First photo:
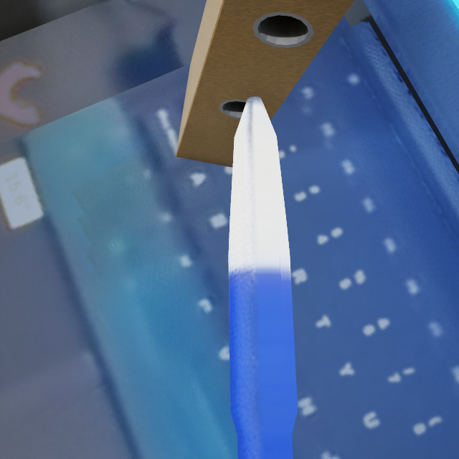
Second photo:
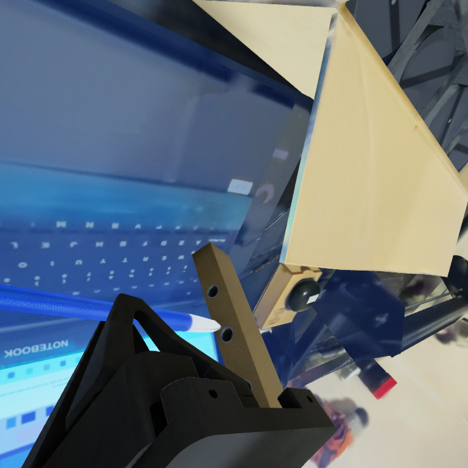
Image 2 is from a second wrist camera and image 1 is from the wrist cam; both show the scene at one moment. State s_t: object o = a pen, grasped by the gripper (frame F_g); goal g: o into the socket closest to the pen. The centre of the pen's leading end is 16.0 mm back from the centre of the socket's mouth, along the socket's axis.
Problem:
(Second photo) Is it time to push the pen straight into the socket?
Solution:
Not yet. Tilt the pen's tail end 7° toward the top of the picture and 4° nearer to the camera, pivoting on its leading end. Shift the pen 3.5 mm toward the bottom of the picture and 2.1 mm further from the camera. Then guide it straight in.

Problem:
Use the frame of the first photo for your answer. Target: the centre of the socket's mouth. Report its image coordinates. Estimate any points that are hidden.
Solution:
(282, 30)

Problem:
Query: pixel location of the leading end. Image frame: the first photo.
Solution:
(254, 99)

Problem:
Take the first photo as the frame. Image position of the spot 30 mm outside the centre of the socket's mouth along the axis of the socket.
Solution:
(266, 166)

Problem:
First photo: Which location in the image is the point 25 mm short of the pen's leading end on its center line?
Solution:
(258, 219)

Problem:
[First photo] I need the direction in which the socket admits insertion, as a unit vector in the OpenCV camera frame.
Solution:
[0.13, -0.97, 0.21]

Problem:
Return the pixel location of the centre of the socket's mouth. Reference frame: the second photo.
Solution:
(226, 334)

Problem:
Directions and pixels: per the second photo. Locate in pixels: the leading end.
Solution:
(219, 327)

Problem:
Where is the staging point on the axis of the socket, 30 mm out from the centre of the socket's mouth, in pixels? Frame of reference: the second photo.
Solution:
(205, 327)

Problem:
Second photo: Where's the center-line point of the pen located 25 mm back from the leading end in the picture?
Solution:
(196, 323)

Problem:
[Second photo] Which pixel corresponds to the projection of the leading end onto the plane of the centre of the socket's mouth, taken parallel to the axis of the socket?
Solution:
(230, 330)

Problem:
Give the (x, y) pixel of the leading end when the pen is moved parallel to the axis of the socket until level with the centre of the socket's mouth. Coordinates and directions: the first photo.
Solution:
(263, 29)

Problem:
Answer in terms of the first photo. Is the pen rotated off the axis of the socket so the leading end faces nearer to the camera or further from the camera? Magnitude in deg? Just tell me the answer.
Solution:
1° further

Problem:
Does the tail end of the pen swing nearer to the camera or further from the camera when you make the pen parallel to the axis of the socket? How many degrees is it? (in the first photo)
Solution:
1° further
